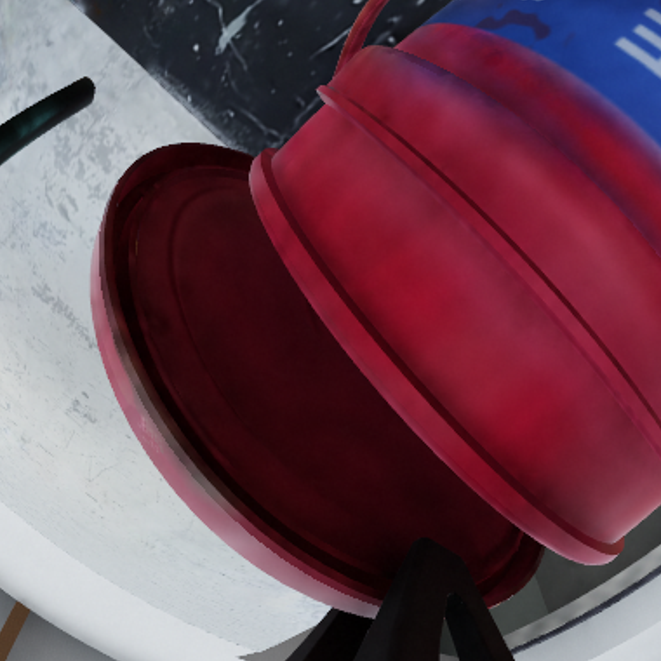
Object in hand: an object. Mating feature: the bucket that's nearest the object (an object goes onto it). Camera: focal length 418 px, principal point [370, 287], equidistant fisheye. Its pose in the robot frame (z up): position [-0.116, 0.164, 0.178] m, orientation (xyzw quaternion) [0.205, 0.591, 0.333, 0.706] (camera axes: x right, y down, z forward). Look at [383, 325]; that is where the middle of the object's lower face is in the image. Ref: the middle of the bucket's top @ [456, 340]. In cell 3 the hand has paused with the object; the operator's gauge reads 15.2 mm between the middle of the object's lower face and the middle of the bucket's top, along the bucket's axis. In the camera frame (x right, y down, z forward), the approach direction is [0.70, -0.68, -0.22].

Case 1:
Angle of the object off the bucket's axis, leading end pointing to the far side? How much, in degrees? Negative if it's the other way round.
-6
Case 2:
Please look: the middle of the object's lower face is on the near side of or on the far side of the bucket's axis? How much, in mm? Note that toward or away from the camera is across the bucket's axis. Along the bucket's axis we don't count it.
Can't tell exactly from this view: probably between 24.0 mm to the near side and 7.0 mm to the near side. I'd look again from closer, or from another side.
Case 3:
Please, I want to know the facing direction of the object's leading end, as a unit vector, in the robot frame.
[-0.10, 0.00, -0.99]
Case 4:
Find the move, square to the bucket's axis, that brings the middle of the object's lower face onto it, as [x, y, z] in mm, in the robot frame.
[3.6, 25.6, 0.0]
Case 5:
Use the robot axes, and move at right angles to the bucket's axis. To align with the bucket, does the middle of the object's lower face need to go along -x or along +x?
+x
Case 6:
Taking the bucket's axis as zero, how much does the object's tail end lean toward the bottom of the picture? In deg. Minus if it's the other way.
-1
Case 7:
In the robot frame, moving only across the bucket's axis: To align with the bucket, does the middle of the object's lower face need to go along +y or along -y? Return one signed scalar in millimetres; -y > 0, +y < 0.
-25.6
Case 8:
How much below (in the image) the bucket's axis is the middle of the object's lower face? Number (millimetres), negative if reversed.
-23.7
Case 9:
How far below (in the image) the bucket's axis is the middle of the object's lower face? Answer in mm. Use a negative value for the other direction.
-23.7
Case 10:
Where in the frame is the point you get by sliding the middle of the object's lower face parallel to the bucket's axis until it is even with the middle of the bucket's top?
[412, 298]
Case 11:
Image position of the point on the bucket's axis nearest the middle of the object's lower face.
[428, 365]
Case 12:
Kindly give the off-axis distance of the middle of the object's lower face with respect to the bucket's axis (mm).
25.8
